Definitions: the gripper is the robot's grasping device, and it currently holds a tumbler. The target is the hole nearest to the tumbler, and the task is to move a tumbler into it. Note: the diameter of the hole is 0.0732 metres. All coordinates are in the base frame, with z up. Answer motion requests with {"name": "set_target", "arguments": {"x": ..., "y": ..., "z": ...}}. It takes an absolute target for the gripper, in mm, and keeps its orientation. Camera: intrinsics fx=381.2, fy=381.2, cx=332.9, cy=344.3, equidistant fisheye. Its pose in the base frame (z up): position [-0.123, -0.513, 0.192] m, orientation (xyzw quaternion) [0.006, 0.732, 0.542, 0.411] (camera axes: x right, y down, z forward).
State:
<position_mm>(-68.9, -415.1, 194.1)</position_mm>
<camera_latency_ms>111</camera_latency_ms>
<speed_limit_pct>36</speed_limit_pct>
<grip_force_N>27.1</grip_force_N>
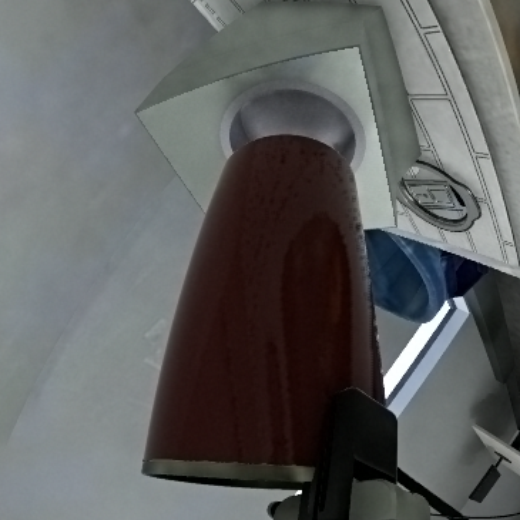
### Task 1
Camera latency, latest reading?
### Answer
111 ms
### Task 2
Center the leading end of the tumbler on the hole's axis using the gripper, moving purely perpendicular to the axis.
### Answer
{"name": "set_target", "arguments": {"x": -66.7, "y": -418.0, "z": 195.8}}
